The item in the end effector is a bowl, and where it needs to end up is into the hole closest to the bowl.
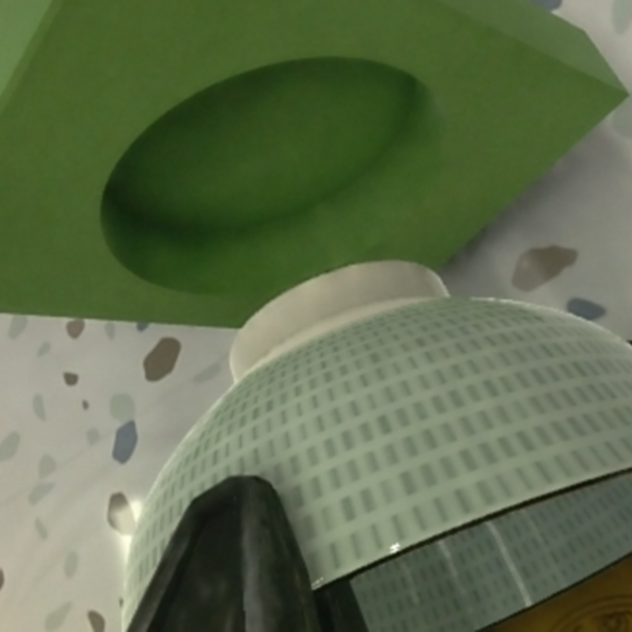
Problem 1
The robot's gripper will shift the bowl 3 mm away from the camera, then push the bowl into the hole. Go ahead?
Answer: Not yet. That move goes the wrong way. Shift the bowl 3 mm toward the camera. Then slide it straight in.
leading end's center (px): [338, 327]
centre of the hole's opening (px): [284, 193]
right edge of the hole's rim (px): [449, 131]
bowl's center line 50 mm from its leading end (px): [430, 559]
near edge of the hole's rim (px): [238, 73]
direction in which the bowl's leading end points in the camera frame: [-0.35, -0.78, 0.51]
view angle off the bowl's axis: 63°
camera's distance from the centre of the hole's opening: 19.2 cm
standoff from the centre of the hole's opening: 35 mm
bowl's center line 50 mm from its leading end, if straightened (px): [428, 560]
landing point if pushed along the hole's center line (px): [289, 200]
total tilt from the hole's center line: 1°
